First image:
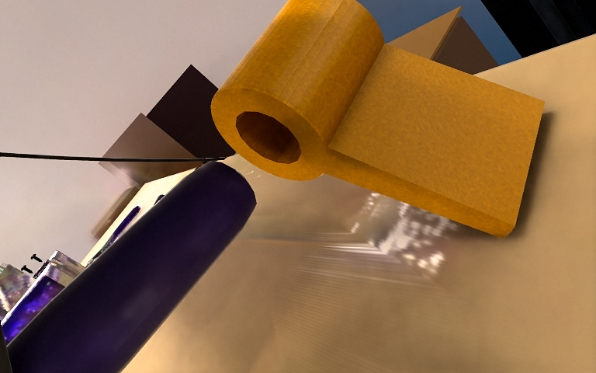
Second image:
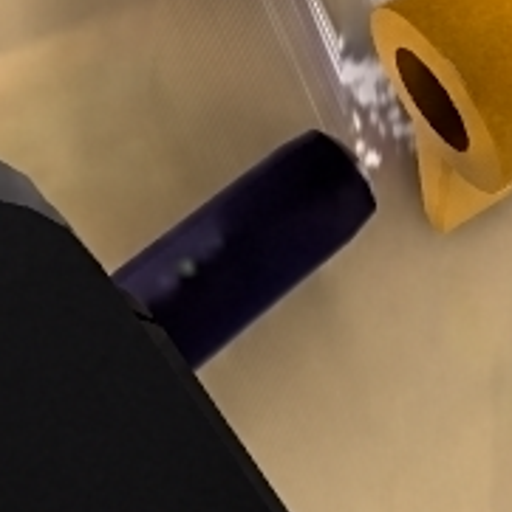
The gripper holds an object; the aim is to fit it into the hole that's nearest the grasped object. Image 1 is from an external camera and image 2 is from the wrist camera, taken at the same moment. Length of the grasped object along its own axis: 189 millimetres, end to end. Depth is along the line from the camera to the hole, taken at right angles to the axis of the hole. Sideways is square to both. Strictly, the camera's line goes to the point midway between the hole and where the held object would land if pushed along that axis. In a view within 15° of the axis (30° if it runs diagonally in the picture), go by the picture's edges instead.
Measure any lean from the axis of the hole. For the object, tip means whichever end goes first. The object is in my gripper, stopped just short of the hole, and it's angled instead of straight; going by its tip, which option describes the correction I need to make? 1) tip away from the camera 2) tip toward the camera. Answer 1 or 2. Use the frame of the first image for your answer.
2
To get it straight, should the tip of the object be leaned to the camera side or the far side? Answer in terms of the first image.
Lean it 7° to the camera side.
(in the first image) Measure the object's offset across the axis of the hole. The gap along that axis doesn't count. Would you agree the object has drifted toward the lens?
Yes
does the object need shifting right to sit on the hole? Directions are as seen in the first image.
yes
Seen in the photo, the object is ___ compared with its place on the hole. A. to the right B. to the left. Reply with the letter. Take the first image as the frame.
B
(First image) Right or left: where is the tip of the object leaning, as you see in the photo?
right
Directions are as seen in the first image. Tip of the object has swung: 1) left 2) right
2
